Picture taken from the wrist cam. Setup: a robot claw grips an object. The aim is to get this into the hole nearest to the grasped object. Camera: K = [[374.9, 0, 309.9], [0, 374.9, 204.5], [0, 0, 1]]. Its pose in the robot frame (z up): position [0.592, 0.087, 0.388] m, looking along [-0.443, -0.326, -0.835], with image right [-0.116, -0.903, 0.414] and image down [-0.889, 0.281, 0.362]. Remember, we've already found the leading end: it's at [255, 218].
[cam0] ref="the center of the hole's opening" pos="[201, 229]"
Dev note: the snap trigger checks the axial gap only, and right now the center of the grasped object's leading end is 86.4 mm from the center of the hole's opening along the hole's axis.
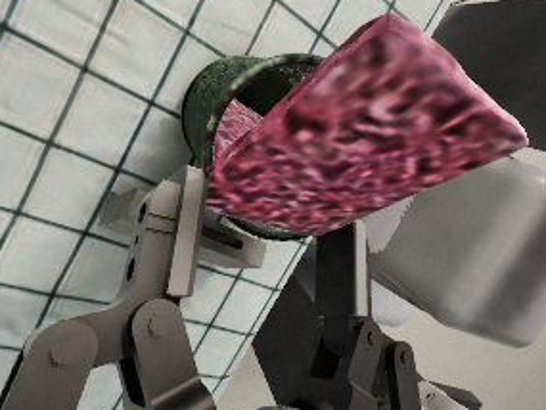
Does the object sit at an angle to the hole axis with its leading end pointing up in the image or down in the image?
down
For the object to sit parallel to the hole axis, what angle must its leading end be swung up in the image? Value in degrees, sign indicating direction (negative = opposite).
13
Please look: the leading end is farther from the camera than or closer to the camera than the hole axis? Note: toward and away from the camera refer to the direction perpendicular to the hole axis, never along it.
closer
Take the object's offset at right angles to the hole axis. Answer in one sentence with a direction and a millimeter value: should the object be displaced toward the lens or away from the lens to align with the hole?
It should be displaced 25 mm away from the lens.
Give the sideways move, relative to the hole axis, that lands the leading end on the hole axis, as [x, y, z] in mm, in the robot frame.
[-9.0, -22.2, -8.3]
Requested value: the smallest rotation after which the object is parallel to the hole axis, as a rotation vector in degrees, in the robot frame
[-2, -12, -6]
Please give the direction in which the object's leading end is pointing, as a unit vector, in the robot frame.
[-0.54, 0.43, -0.72]
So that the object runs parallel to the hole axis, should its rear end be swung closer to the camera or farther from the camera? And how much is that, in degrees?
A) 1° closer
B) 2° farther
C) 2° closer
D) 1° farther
B
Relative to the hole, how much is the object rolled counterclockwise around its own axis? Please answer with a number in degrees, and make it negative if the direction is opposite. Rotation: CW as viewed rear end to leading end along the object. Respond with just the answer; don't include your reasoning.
7
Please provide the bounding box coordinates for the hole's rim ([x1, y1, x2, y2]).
[150, 204, 243, 250]
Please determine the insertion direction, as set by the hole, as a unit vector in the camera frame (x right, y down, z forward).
[-0.71, 0.12, 0.70]
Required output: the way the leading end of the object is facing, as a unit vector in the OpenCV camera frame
[-0.63, 0.34, 0.70]
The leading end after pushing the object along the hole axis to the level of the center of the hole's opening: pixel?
[159, 234]
